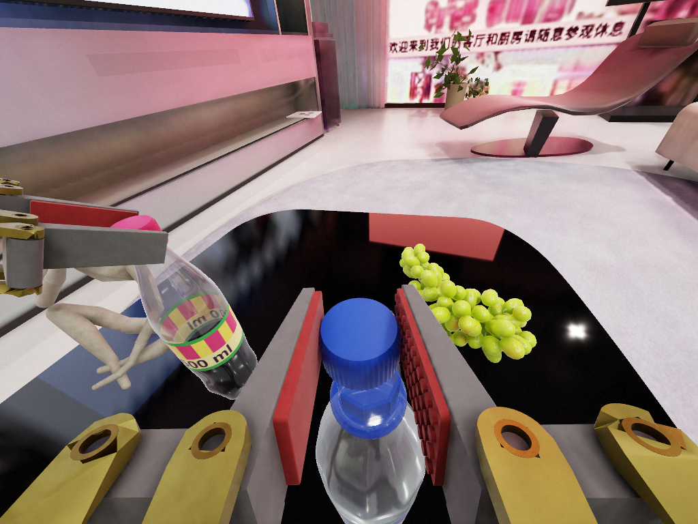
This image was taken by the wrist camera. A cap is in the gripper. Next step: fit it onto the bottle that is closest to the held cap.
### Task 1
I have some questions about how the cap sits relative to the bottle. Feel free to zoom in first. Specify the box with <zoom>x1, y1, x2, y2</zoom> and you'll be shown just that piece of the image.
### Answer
<zoom>300, 270, 460, 430</zoom>
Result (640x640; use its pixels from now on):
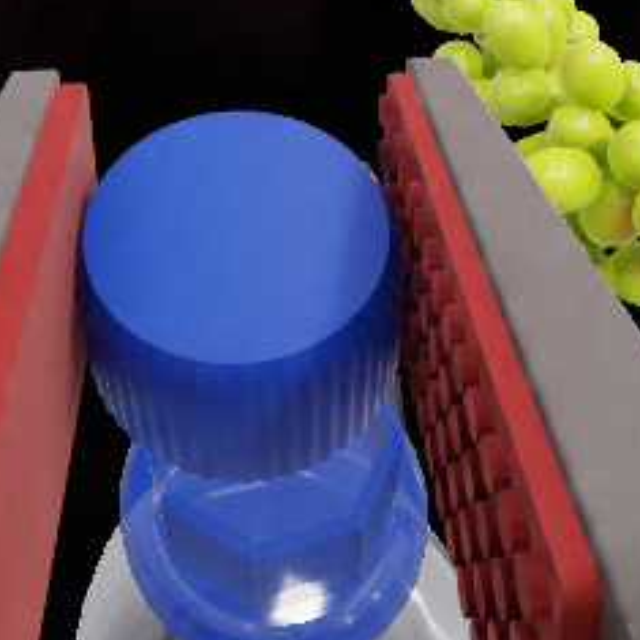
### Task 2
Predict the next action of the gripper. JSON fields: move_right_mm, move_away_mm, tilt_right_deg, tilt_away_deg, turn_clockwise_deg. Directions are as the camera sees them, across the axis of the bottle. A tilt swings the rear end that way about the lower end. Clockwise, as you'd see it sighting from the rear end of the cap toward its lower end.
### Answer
{"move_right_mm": 2.0, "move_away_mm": -7.7, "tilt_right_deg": 1, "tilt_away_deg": -1, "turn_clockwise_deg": 0}
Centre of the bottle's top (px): (268, 417)
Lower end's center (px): (242, 326)
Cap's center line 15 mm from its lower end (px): (235, 229)
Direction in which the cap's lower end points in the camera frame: [0.07, 0.79, 0.62]
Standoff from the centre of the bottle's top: 3.2 mm
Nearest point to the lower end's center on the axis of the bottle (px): (268, 400)
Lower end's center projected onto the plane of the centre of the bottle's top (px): (243, 343)
